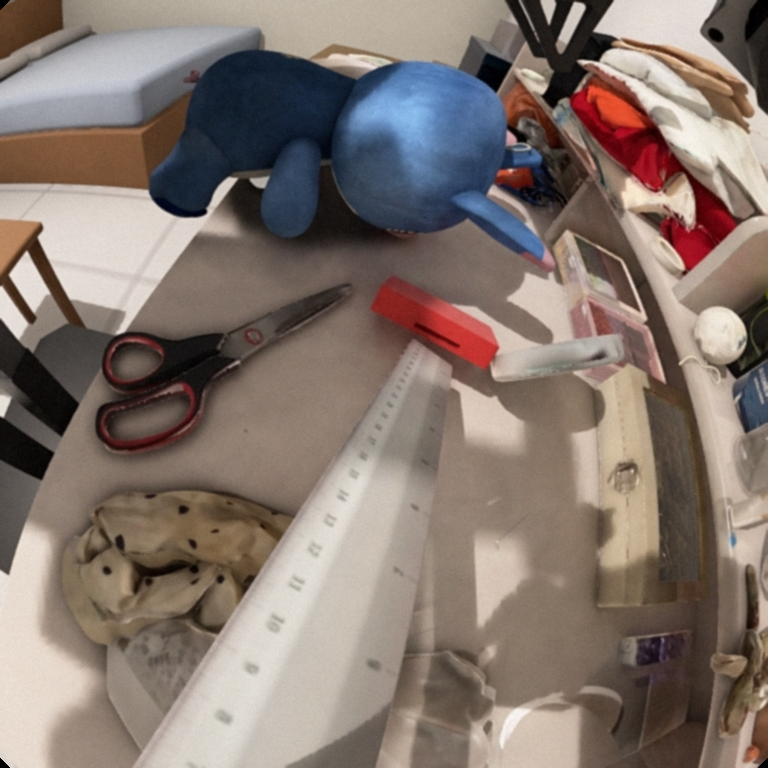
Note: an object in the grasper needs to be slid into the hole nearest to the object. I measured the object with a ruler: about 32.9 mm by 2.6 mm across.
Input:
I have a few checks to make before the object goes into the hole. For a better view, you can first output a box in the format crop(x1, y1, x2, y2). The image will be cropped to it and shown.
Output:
crop(300, 280, 500, 480)
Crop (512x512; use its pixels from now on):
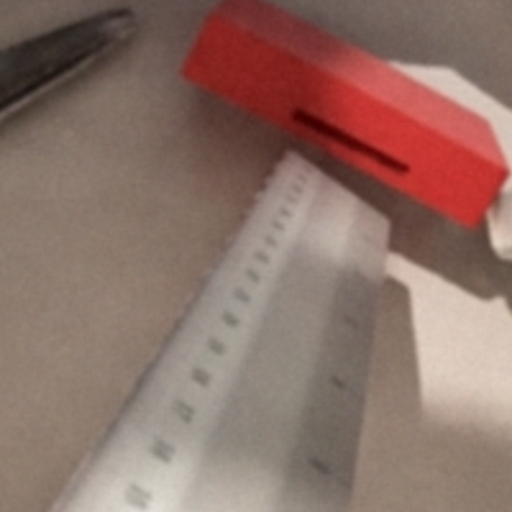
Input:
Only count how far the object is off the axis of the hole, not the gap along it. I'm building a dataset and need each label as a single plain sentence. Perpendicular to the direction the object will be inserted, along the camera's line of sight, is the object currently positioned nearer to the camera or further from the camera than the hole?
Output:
It is positioned further from the camera.
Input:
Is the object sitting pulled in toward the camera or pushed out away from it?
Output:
Pushed out away from the camera, 12 mm.
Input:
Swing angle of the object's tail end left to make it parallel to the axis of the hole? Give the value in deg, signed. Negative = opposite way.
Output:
-3
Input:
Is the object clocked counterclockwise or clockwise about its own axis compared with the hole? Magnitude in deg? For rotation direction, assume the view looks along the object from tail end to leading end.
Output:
7° clockwise
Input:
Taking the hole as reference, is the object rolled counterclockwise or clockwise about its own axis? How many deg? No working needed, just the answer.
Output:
7° clockwise
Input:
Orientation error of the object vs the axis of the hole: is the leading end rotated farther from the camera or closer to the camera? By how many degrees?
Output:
4° farther
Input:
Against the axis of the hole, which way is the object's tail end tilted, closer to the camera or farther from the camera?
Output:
closer
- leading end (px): (337, 188)
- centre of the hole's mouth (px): (351, 142)
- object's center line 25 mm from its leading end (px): (328, 214)
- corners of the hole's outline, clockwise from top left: (296, 106), (411, 167), (404, 178), (290, 117)
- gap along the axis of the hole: 2 mm
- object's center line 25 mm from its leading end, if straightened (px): (333, 222)
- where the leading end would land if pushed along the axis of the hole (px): (337, 185)
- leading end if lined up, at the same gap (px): (351, 144)
